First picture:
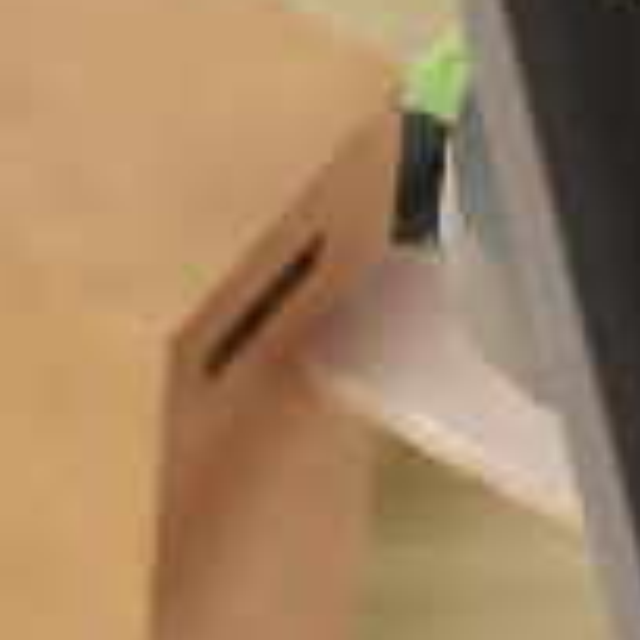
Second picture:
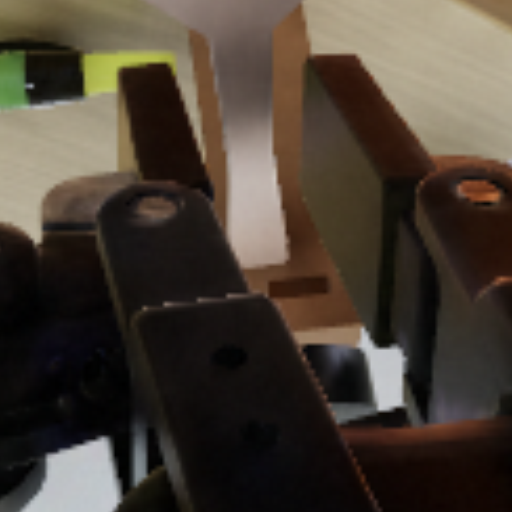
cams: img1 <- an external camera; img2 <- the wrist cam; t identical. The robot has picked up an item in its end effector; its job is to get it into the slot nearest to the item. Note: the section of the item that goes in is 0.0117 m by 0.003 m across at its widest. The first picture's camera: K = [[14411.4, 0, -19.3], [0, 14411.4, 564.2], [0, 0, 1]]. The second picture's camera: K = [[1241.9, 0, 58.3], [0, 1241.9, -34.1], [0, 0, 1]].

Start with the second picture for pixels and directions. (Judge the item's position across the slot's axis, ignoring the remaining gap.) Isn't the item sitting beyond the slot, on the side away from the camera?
Yes

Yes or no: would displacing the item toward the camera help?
Yes

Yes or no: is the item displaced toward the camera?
No

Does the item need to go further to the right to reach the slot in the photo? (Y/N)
Y

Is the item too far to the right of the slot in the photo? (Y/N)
N
